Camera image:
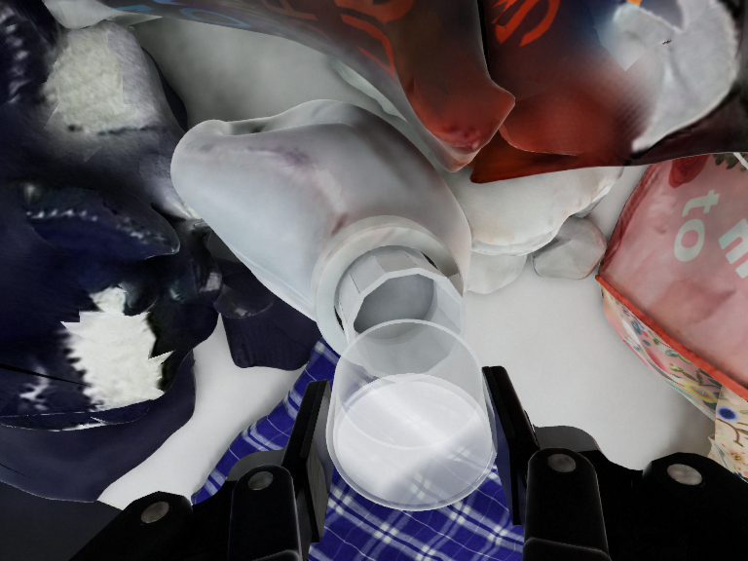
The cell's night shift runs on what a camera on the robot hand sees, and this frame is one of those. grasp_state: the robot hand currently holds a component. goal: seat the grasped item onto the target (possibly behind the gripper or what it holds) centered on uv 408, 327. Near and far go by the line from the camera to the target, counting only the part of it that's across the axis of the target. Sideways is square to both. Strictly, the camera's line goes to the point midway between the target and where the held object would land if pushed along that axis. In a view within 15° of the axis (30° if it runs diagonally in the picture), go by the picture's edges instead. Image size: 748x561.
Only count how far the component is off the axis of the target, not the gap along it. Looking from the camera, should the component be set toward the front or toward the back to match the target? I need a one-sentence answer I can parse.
It should be set toward the front.
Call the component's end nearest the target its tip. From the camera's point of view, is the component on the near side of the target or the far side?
The far side.
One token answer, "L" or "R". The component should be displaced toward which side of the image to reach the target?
R
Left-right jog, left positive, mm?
-9 mm
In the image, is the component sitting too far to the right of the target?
No
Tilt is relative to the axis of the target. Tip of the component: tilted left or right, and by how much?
Right by 13°
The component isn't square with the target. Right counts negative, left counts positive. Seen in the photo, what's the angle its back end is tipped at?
13°
